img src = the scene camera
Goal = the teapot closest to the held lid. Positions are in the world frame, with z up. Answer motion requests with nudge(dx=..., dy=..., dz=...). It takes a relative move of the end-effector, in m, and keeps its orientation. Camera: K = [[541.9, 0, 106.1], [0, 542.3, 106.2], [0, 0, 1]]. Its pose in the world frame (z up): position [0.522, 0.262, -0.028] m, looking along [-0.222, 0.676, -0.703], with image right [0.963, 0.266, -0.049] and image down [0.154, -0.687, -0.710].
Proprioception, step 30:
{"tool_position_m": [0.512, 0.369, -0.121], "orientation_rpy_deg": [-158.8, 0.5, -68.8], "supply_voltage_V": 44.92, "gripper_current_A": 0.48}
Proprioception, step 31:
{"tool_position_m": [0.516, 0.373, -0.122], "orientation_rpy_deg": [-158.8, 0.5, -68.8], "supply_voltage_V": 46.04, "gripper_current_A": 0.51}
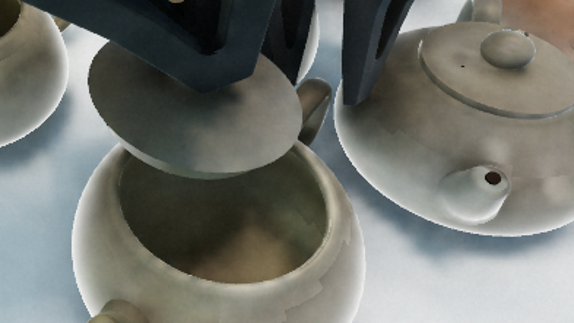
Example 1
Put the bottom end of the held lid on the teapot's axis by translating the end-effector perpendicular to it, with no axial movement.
nudge(dx=0.012, dy=-0.020, dz=0.000)
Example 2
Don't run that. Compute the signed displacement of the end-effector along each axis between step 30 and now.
[0.004, 0.004, -0.001]
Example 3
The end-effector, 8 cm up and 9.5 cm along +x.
nudge(dx=0.095, dy=0.000, dz=0.080)
